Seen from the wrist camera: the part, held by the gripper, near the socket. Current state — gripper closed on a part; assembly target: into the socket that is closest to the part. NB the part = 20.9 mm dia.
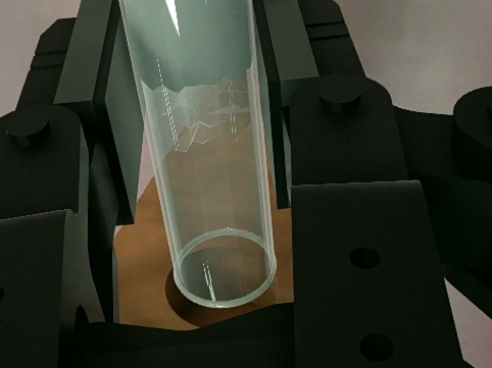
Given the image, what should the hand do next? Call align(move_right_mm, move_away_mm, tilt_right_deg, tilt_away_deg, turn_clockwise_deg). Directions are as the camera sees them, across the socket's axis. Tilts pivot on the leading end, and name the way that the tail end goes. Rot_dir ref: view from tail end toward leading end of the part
align(-0.6, 1.9, 6, 2, 0)
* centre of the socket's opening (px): x=222, y=286
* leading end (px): x=225, y=269
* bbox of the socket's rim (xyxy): [164, 246, 278, 330]
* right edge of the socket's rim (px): x=278, y=287
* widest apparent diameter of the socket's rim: 114 px
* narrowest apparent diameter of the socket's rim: 84 px
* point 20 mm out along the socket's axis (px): x=223, y=214
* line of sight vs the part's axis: 43 deg
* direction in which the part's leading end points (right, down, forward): [0.09, 0.79, 0.61]
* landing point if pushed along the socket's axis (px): x=224, y=292
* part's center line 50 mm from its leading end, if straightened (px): x=229, y=52
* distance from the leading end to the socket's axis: 2 mm
